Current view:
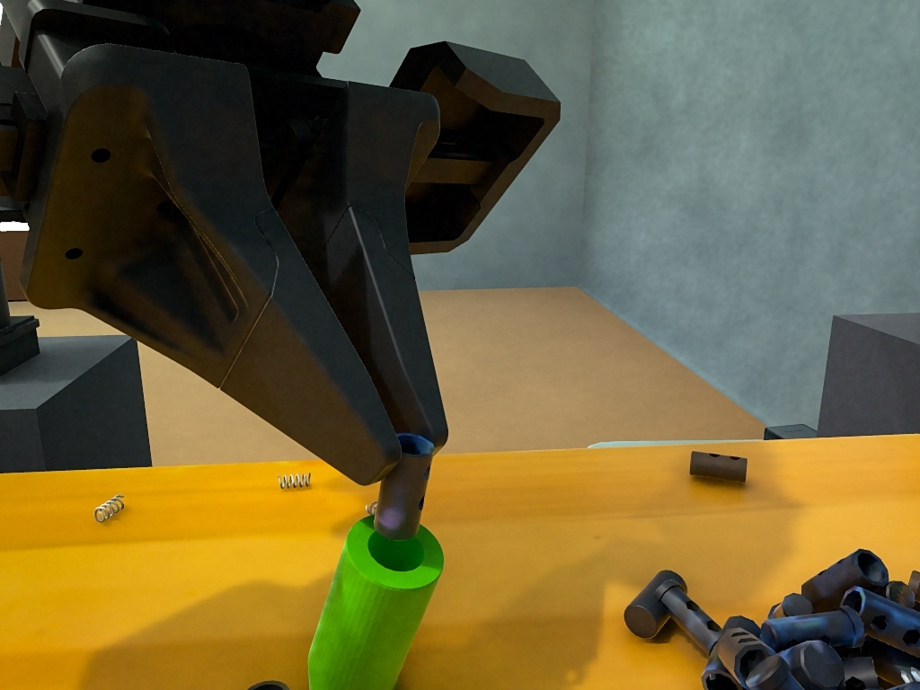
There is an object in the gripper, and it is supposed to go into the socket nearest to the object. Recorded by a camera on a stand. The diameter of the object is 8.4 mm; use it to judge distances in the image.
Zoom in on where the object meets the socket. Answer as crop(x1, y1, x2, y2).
crop(260, 410, 480, 630)
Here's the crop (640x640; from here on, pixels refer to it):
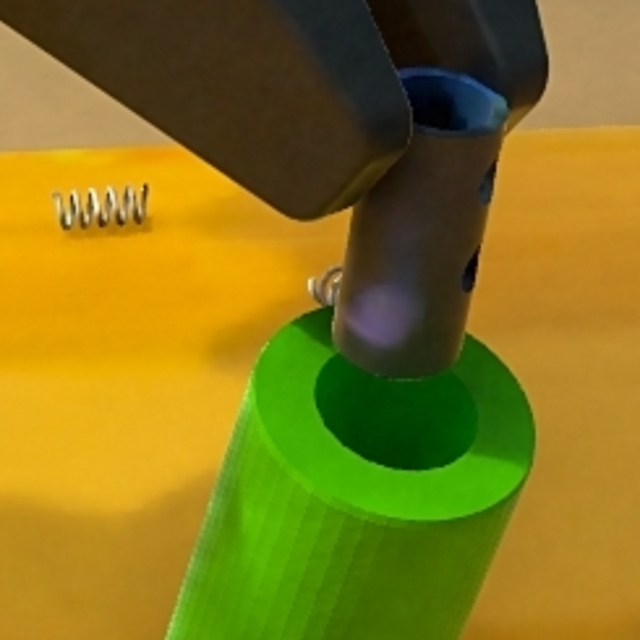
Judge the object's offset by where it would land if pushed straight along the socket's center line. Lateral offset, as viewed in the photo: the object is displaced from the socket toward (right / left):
Left
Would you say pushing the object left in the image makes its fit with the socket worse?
Yes
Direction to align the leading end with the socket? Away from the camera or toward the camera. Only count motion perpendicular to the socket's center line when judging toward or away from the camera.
Toward
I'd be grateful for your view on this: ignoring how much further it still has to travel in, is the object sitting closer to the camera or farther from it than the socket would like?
farther
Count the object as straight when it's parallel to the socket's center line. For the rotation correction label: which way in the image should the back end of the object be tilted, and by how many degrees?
Right, 8°
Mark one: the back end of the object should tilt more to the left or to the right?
right
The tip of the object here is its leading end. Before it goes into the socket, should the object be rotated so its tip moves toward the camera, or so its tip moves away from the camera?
It should be rotated so its tip moves away from the camera.
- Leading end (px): [396, 342]
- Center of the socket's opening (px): [397, 404]
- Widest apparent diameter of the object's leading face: 130 px
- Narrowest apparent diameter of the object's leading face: 79 px
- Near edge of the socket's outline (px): [375, 464]
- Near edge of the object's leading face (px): [380, 381]
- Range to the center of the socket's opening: 13.9 cm
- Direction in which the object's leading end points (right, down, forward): [-0.18, 0.92, 0.36]
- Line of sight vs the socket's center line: 47°
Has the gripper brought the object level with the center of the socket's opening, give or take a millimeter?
No
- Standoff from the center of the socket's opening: 4 mm
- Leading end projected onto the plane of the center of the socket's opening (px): [380, 385]
